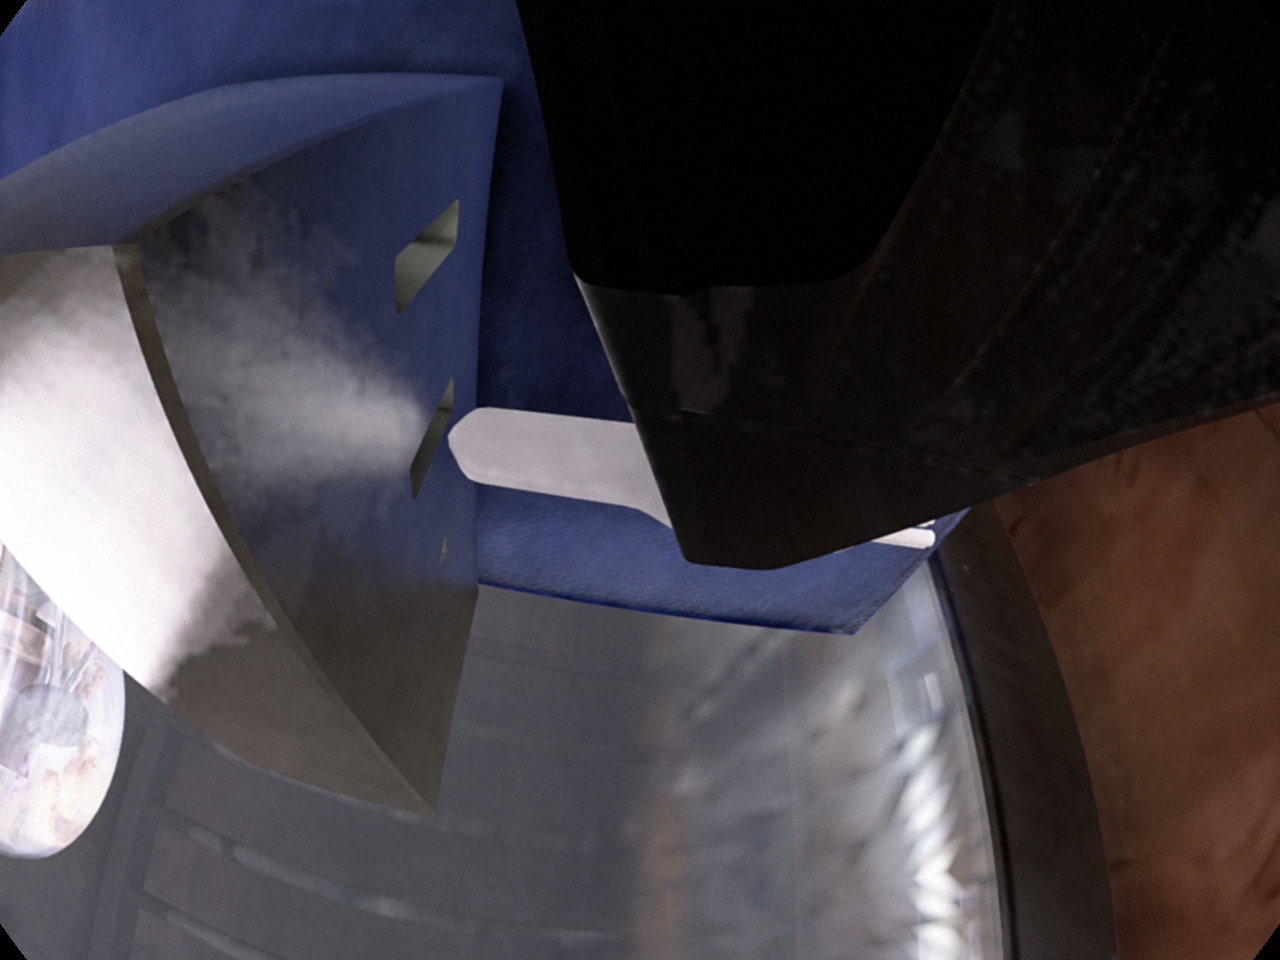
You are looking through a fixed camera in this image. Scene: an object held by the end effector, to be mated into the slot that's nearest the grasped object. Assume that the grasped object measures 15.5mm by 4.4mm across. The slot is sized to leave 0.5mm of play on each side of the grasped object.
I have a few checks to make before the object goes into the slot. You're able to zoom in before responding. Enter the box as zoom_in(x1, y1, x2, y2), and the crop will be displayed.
zoom_in(340, 200, 720, 580)
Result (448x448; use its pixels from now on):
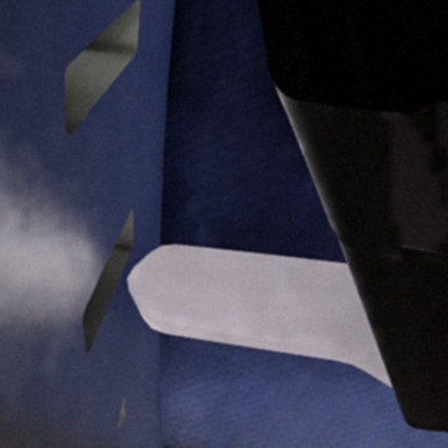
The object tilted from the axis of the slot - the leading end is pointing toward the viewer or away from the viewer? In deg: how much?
away, 1°
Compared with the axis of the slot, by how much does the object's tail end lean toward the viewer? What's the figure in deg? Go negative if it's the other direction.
1
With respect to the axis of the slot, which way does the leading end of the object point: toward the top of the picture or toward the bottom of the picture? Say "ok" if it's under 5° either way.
ok
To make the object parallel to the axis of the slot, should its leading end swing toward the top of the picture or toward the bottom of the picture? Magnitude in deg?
up, 2°
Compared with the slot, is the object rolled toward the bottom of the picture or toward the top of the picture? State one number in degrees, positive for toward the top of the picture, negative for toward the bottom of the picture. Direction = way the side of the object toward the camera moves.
-27
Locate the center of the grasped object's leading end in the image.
[130, 283]
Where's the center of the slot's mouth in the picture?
[110, 277]
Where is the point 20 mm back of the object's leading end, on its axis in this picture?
[332, 310]
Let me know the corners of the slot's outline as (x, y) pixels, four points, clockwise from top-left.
[133, 207], [133, 246], [87, 357], [81, 316]
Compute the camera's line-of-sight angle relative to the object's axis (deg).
77°
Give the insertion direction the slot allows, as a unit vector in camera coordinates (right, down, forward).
[-0.98, -0.17, -0.14]
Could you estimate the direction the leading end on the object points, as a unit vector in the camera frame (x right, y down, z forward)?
[-0.98, -0.13, -0.13]
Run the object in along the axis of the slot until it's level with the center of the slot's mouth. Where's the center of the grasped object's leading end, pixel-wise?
[108, 280]
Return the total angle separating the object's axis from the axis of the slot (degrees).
2°
